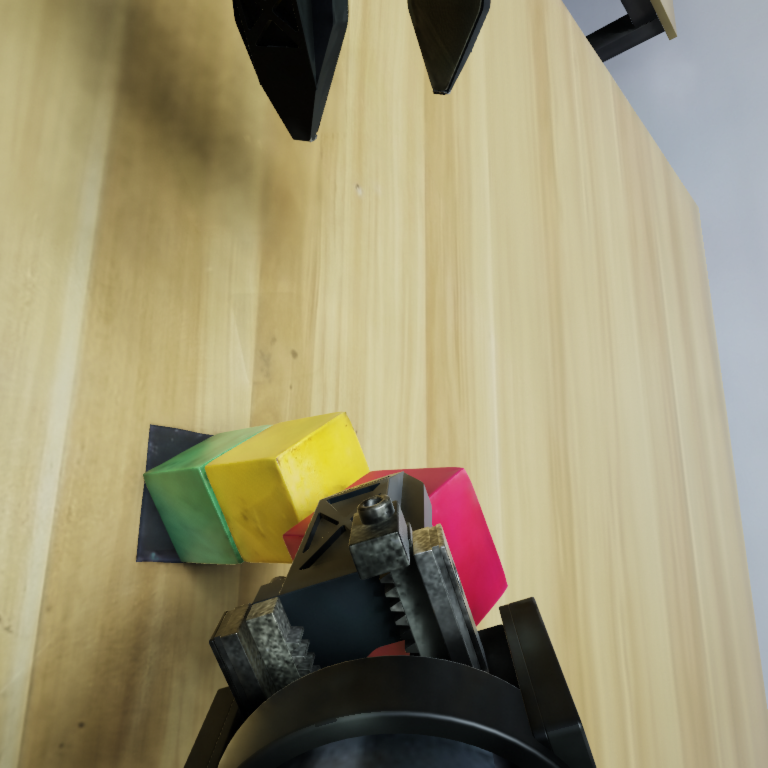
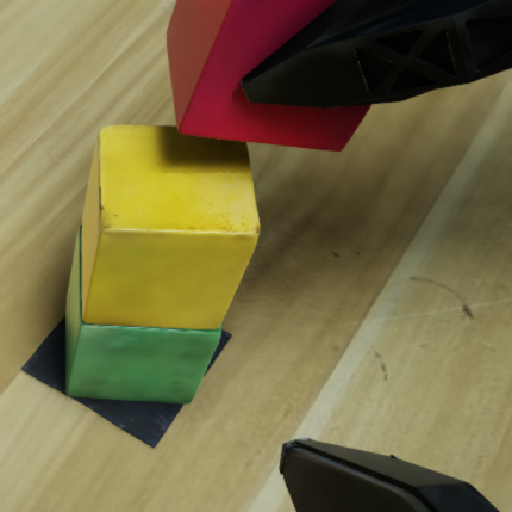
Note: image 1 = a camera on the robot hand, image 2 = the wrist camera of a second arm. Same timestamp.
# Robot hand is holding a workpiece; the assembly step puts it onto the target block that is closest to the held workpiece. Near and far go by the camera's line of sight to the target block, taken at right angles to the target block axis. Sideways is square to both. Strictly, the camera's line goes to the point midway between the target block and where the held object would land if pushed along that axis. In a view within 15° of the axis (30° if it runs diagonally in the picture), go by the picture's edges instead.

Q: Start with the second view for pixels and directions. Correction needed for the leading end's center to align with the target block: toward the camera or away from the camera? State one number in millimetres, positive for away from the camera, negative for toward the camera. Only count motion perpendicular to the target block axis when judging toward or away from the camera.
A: -21.2
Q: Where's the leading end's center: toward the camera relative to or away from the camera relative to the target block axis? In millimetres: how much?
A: away, 21.2 mm
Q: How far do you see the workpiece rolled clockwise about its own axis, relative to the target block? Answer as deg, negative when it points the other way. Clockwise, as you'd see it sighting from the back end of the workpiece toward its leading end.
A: 0
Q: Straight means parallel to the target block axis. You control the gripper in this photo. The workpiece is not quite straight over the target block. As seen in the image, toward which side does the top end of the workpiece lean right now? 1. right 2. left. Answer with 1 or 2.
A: 1
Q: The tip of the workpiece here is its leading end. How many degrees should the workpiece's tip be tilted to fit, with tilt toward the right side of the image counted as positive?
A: 6°
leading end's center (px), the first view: [351, 556]
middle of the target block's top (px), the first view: [334, 483]
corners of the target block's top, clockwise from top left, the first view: [272, 457], [347, 408], [385, 505], [319, 567]
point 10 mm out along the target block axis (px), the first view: [355, 482]
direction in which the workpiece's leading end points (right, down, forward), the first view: [-0.70, 0.12, 0.71]
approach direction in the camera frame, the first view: [-0.76, 0.16, 0.63]
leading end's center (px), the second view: [247, 91]
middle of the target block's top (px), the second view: [175, 175]
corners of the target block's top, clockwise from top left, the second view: [96, 121], [244, 125], [265, 235], [101, 229]
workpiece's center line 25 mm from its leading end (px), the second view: [291, 1]
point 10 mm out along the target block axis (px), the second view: [184, 145]
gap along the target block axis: 12.9 mm
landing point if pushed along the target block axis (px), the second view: [233, 131]
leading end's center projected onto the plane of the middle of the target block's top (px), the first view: [322, 555]
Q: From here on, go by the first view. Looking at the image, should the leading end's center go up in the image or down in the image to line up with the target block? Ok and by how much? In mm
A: up, 22.9 mm
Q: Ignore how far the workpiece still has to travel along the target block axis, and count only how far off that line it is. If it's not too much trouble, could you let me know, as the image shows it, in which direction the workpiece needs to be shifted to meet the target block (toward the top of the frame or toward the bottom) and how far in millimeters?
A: Toward the top of the frame, 22.9 mm
